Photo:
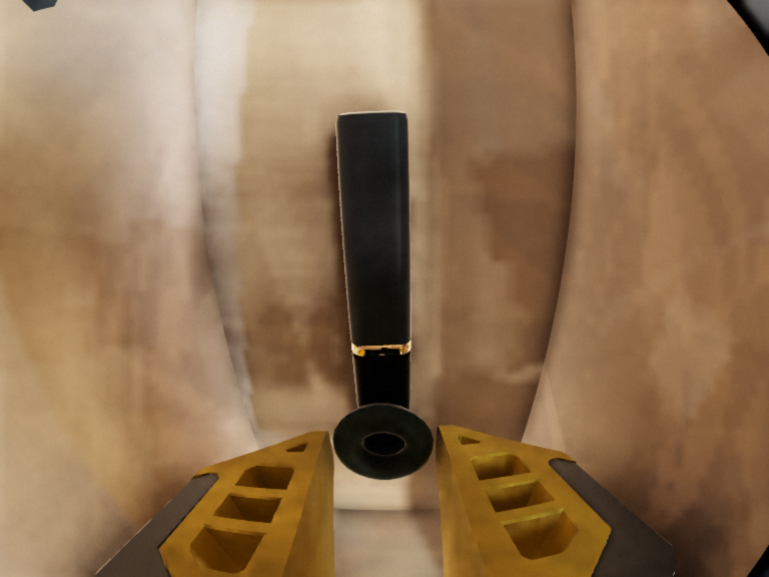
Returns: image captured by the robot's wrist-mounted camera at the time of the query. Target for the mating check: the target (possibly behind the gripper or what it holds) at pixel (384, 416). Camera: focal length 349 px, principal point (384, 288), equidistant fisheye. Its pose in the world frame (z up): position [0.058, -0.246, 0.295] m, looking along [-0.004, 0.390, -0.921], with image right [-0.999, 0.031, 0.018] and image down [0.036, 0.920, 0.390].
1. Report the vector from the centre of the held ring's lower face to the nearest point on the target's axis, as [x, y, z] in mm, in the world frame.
[-0.4, -3.3, 0.0]
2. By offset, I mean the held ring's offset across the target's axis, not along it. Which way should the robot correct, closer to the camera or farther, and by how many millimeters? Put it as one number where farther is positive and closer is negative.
-3.3 mm
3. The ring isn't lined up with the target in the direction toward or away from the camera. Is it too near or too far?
Too far
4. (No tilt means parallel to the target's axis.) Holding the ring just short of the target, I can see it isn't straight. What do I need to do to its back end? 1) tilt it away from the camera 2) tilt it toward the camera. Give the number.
1
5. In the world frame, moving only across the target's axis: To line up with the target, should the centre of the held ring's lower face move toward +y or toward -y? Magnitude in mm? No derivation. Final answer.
-y, 3.3 mm
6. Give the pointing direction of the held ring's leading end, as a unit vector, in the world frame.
[0.00, 0.03, -1.00]
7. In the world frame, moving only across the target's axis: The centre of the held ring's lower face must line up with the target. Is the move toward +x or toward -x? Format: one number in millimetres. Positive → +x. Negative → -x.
-0.4
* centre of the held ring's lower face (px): (383, 436)
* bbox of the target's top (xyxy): [353, 346, 409, 466]
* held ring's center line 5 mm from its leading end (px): (383, 449)
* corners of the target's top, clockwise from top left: (353, 348), (409, 346), (407, 465), (365, 466)
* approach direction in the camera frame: [-0.02, -0.39, 0.92]
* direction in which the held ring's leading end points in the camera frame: [-0.02, -0.36, 0.93]
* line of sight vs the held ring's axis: 45°
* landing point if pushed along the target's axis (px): (383, 424)
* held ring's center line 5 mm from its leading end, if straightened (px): (383, 449)
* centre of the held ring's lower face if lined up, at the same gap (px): (384, 428)
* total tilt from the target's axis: 2°
